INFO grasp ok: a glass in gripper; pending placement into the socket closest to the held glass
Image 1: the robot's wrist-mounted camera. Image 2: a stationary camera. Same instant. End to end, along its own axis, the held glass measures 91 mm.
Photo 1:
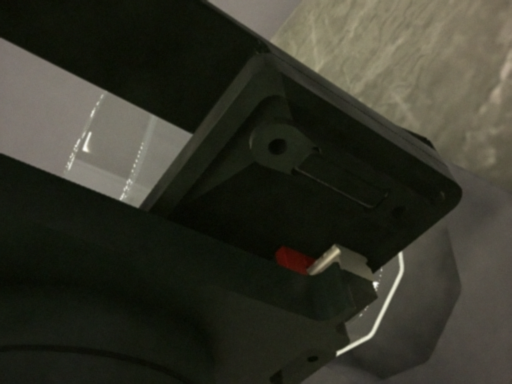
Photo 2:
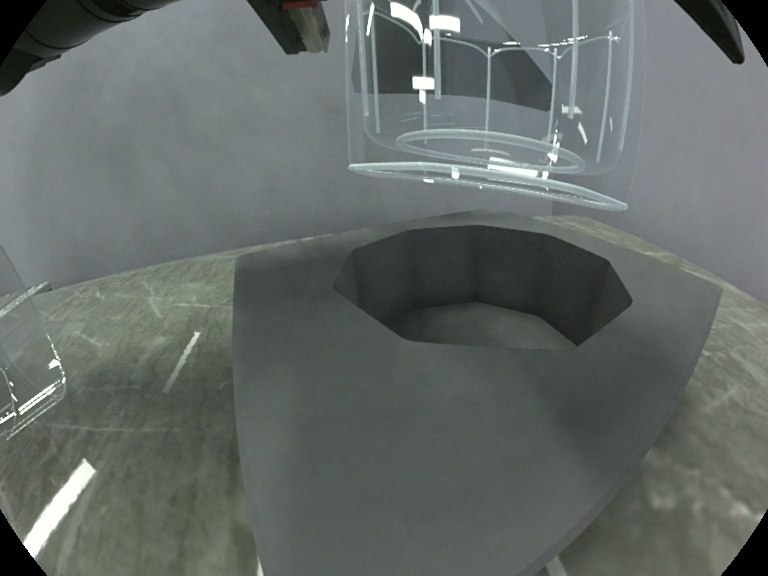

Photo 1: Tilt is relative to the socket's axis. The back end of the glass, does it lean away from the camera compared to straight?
Yes

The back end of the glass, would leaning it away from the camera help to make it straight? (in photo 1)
No

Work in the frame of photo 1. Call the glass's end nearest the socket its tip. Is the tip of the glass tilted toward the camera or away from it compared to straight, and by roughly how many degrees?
Toward the camera, 10.1°

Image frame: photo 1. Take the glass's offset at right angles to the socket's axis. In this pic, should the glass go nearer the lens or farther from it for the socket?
Nearer
